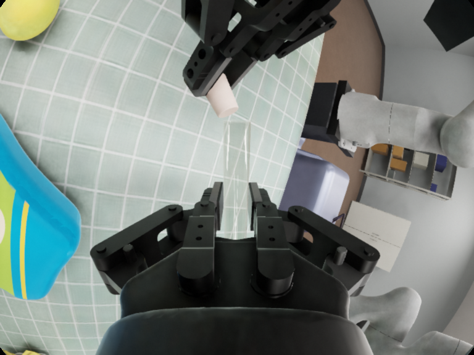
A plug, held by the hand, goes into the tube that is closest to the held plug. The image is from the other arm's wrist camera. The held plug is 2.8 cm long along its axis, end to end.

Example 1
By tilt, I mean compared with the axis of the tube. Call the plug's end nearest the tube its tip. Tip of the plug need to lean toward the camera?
No
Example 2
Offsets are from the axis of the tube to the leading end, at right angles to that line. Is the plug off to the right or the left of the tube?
It's off to the left.
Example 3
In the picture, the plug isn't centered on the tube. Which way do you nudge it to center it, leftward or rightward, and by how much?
Rightward, 5.9 mm
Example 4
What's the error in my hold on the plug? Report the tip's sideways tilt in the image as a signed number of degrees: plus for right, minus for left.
25°
